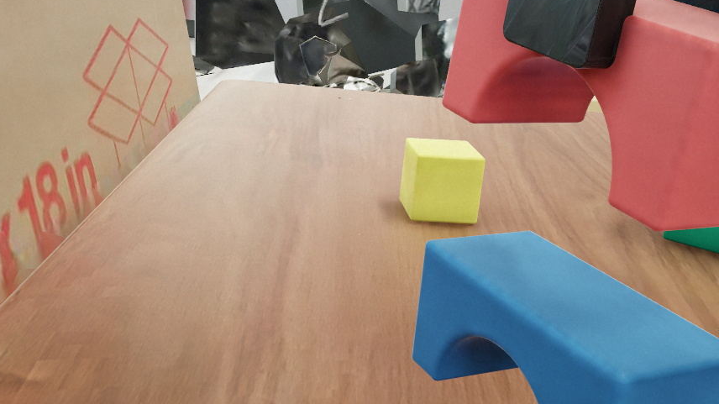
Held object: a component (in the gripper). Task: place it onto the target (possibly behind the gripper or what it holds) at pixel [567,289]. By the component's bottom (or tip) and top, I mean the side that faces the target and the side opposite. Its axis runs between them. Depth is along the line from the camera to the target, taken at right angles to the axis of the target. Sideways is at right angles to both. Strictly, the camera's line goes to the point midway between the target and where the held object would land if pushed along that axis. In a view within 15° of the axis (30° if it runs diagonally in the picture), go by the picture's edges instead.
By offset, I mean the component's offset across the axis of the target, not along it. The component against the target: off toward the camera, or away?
away

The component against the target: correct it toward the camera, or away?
toward the camera

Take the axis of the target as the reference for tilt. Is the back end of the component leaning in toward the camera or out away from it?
toward

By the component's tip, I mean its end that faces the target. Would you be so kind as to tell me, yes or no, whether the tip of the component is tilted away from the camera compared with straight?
Yes

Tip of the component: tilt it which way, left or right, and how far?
5° to the right

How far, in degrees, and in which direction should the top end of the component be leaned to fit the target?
5° to the left

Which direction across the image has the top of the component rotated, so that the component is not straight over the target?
Right
